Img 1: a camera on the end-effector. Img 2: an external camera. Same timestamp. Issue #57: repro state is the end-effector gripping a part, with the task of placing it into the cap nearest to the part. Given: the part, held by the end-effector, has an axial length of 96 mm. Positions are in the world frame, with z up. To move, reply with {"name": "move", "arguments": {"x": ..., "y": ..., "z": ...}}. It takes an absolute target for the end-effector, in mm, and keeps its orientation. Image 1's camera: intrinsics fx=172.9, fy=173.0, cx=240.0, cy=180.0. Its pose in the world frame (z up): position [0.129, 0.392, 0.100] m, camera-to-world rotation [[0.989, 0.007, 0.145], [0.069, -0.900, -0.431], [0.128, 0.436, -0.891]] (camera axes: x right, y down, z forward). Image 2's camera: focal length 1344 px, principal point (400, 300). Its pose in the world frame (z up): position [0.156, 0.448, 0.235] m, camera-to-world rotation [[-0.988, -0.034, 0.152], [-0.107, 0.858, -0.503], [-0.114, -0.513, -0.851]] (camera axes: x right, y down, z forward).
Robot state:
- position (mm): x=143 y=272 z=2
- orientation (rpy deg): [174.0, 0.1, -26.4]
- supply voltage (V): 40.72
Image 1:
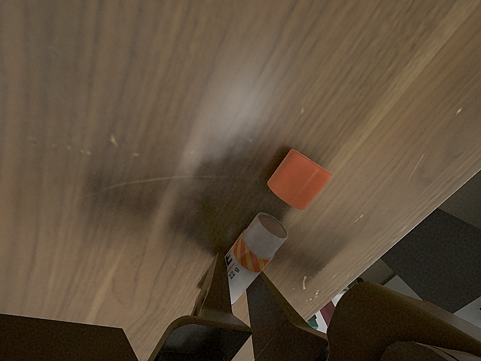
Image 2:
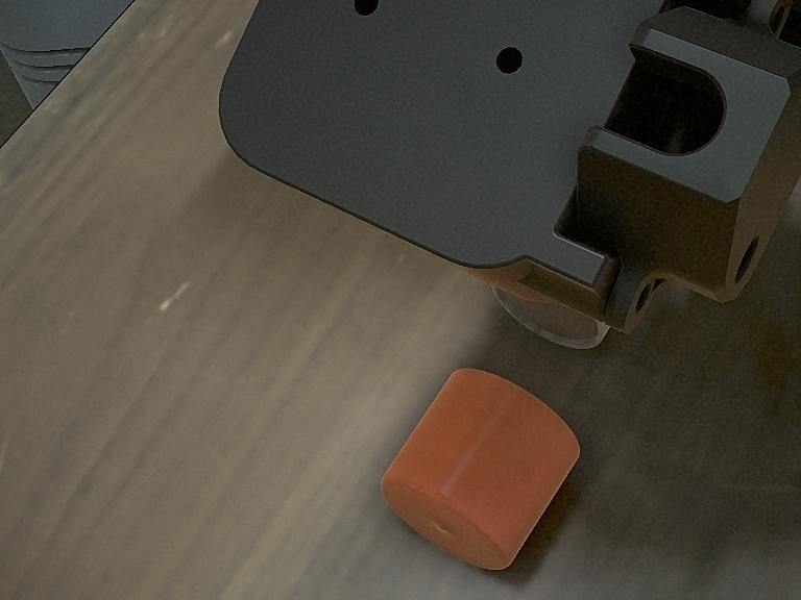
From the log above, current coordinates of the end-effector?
x=143 y=272 z=2
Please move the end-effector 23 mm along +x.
{"name": "move", "arguments": {"x": 166, "y": 272, "z": 2}}
